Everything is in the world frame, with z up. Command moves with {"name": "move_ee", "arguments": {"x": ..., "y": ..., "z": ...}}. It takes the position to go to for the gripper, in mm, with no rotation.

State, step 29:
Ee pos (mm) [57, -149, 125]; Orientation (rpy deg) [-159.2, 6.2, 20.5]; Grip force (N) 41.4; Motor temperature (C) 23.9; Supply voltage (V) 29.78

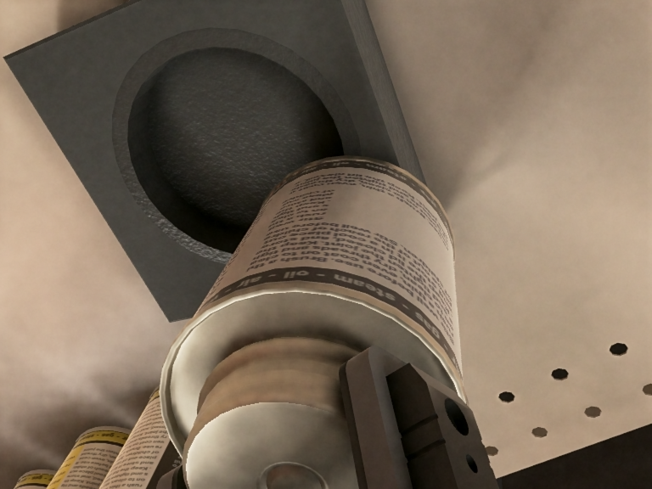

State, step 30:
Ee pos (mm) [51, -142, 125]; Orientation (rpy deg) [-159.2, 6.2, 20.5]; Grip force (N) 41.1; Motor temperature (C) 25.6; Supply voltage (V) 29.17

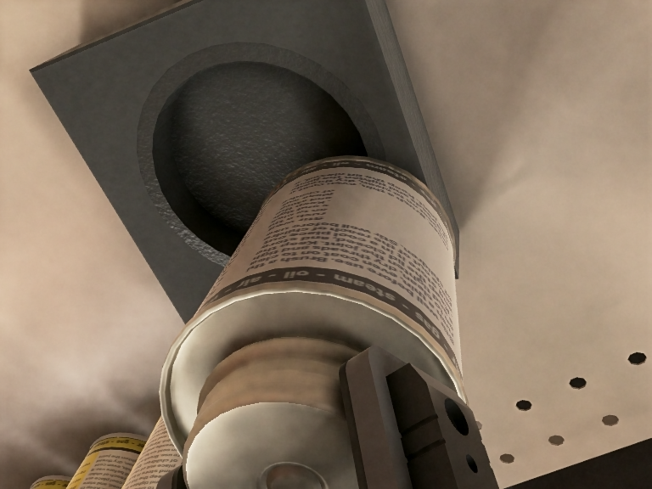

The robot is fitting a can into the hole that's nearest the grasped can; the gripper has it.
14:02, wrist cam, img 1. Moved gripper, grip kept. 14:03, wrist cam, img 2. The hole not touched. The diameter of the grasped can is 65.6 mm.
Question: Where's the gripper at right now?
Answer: [51, -142, 125]
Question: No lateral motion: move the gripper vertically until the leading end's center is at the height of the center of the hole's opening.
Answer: {"name": "move_ee", "arguments": {"x": 51, "y": -142, "z": 120}}
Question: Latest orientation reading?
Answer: [-159.2, 6.2, 20.5]
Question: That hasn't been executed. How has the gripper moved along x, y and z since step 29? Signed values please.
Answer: [-6, 7, 0]
